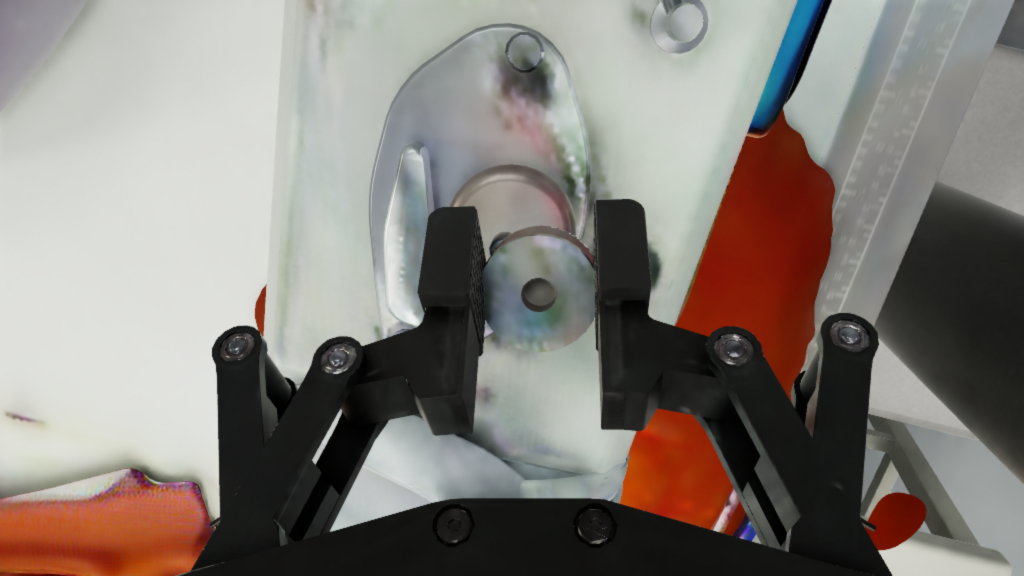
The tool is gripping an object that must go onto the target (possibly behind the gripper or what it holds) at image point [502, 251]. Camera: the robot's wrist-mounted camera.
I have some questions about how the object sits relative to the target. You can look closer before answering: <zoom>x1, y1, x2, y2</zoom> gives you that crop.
<zoom>470, 200, 660, 390</zoom>
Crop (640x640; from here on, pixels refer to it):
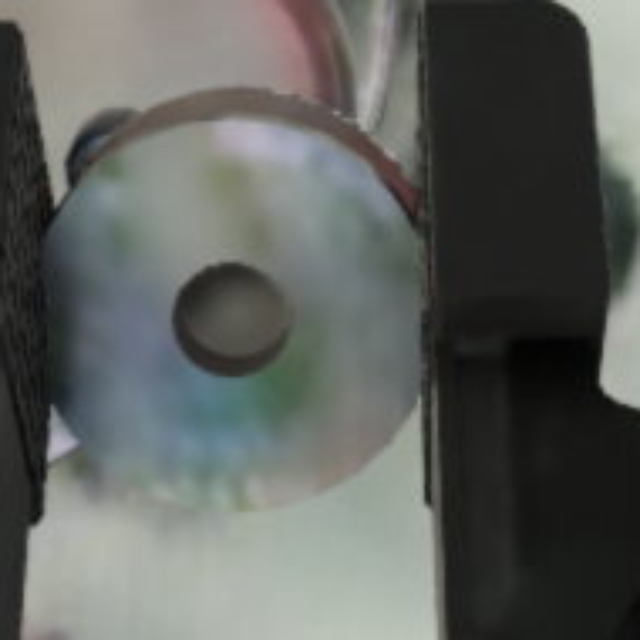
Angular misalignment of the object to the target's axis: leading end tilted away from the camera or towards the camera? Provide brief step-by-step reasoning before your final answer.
Leading end at (240, 278)
10 mm back along its center line: (230, 331)
If it were straight, that would be at (231, 344)
The difference has a component of 11.7 px towards the camera
At about 18.43 px/mm, that's 11.7 / 18.43 = 0.6 mm
Its back end leans asin(0.6 / 10) = 3° that way, so its leading end points away from the camera
Answer: away
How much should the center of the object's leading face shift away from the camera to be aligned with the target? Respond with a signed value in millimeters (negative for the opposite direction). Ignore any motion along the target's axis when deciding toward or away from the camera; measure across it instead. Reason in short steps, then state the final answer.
Leading end at (240, 278), target at (110, 173)
Gap along the axis ≈ 8.2 mm
Pushed straight on, it lands at (247, 231)
Its miss has a component of 24.5 px away from the camera
Scale that way ≈ 16.44 px/mm
Offset = 24.5 / 16.44 = 1.5 mm
Answer: -1.5
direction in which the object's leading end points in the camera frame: [0.09, -0.28, 0.96]
